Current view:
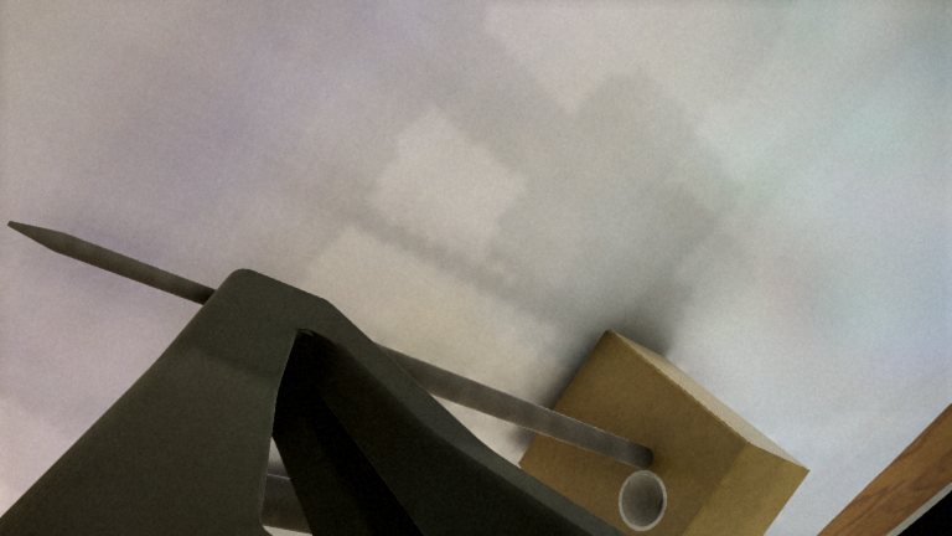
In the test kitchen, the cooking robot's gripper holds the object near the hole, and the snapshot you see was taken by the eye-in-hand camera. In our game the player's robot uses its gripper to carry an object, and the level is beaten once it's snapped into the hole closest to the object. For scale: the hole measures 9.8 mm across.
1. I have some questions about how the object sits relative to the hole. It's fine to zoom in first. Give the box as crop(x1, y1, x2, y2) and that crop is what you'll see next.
crop(530, 306, 760, 536)
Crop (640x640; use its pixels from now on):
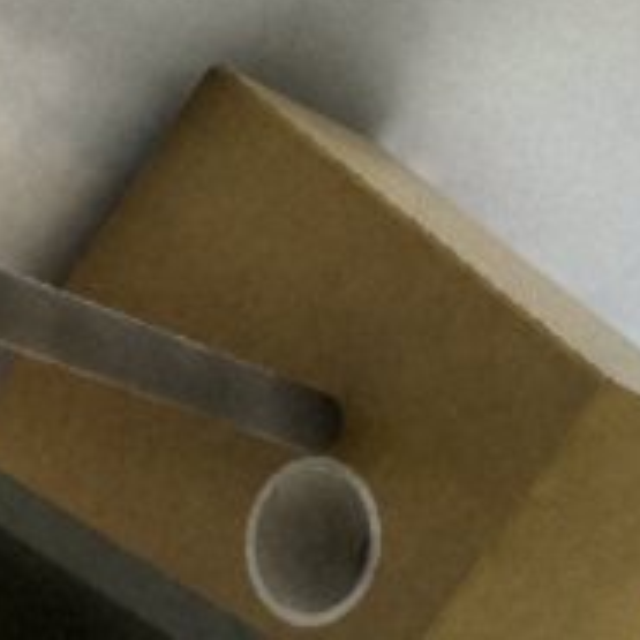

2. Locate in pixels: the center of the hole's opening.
[311, 539]

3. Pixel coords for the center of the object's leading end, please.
[317, 422]

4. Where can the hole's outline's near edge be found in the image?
[368, 561]

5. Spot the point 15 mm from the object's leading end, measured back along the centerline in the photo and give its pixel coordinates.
[179, 371]

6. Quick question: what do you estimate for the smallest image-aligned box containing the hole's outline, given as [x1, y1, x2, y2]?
[254, 467, 370, 614]

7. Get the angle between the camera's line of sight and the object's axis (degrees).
38

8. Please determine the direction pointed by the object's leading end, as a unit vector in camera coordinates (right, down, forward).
[0.74, 0.38, 0.55]

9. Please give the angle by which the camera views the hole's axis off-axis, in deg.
38

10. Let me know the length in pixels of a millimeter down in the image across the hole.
14.9

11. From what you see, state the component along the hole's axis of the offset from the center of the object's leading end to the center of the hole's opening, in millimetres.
0.5

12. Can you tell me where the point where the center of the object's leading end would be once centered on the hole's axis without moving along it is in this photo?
[306, 538]

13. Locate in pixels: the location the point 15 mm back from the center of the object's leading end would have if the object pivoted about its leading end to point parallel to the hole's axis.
[176, 370]

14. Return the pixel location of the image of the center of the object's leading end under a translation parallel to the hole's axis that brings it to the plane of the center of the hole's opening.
[321, 424]

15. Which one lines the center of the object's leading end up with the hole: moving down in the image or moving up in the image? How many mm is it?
7.7 mm down

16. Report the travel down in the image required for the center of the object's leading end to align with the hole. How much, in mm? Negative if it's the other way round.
7.7

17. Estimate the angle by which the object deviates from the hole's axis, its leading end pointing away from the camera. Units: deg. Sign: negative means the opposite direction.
1

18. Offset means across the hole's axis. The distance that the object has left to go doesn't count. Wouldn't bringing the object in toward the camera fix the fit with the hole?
Yes
